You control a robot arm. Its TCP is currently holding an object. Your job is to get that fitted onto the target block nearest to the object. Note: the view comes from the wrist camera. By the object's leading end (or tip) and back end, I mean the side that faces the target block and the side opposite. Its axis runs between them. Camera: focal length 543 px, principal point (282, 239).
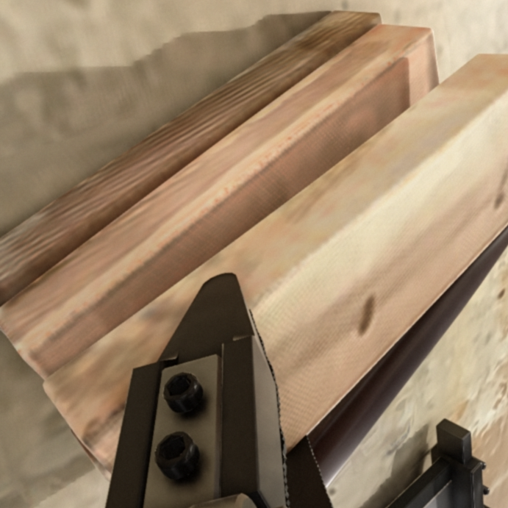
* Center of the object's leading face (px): (330, 242)
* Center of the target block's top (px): (291, 220)
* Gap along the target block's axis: 15 mm
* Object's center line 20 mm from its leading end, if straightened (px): (386, 267)
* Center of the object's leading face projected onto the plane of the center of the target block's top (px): (294, 225)

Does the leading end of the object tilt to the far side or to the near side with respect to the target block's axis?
Far side

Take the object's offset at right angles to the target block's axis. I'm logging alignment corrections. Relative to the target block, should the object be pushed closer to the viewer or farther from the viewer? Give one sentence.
It should be pushed closer to the viewer.

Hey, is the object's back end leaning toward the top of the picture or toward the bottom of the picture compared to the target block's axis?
Up

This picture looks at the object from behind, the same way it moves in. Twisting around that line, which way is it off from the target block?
Clockwise.
